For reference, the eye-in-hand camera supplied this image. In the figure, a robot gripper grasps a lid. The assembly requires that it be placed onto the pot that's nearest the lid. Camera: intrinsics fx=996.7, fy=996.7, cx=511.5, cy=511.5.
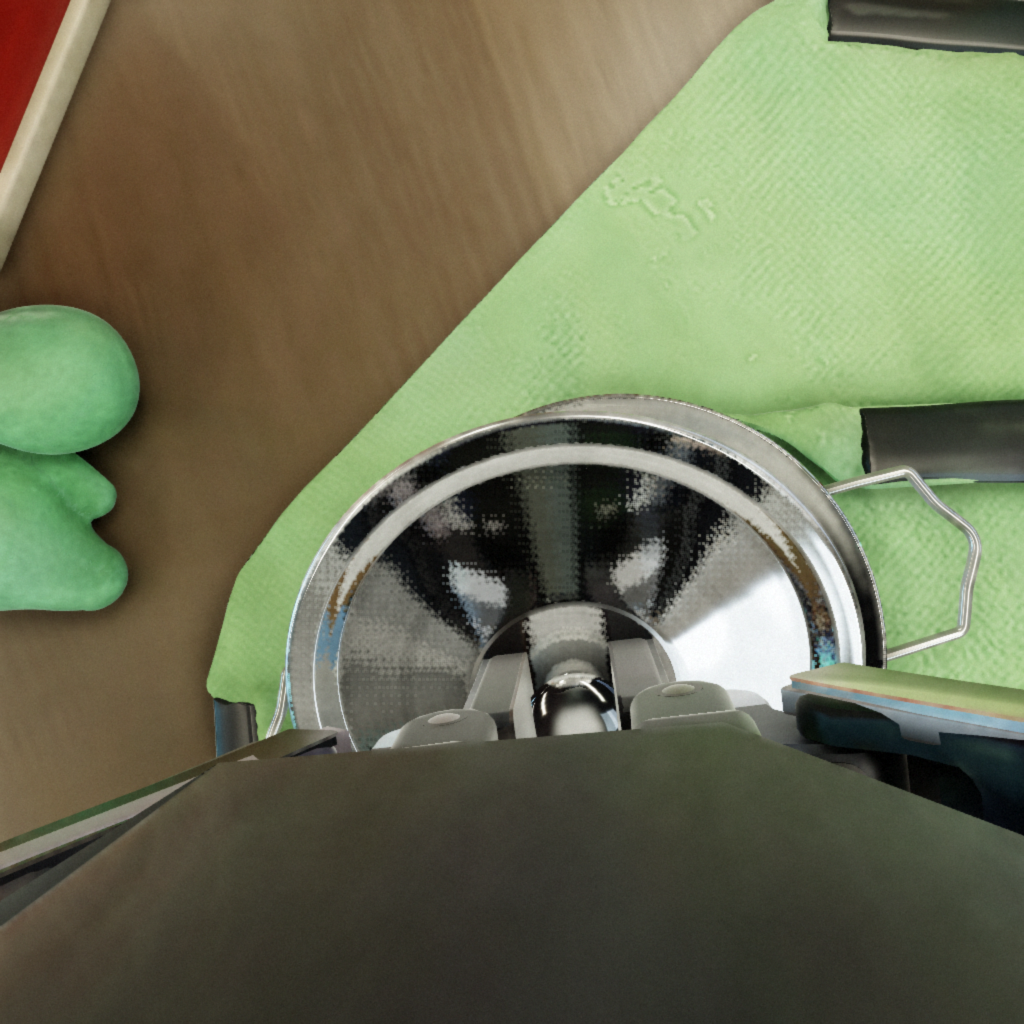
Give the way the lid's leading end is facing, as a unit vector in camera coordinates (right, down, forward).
[0.00, -0.38, 0.92]
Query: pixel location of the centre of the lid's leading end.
[573, 683]
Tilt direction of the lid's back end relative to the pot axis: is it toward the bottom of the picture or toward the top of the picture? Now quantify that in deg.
Down, 22.9°
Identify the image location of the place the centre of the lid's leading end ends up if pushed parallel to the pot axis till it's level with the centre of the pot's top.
[570, 667]
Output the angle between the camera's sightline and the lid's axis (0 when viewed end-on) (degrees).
32.3°
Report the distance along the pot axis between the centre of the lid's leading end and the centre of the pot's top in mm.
Unclear from nearly end-on: about 7 to 27 mm. A side view would help.
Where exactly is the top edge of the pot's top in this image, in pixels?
[622, 390]
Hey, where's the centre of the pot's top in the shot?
[623, 655]
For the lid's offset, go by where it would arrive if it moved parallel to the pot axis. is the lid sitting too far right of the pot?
no
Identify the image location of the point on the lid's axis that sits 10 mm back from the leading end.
[577, 717]
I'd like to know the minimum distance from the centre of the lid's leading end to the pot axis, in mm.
10.2 mm
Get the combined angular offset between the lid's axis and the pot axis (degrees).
23.0°
